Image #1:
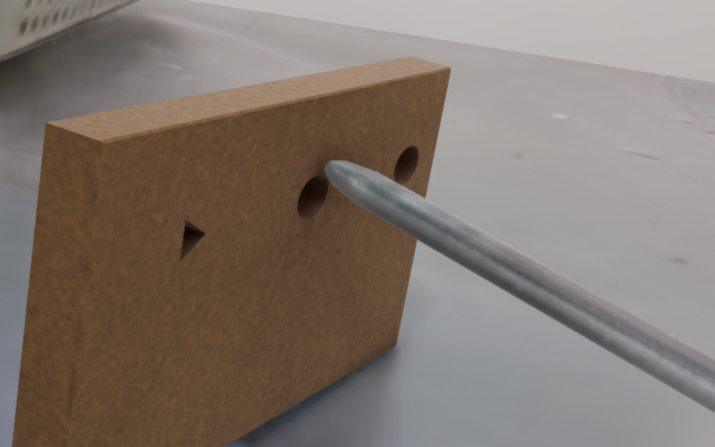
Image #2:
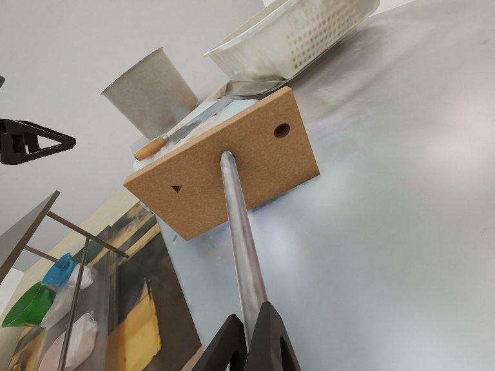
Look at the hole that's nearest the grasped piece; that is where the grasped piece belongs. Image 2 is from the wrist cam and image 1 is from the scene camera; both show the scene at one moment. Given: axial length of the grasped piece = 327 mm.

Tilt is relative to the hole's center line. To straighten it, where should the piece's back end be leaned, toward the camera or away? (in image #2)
It should be leaned toward the camera.

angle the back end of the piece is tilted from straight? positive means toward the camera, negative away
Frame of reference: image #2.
-10°

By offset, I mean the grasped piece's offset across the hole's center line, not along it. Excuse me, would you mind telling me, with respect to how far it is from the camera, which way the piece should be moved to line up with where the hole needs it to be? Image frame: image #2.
Farther from the camera
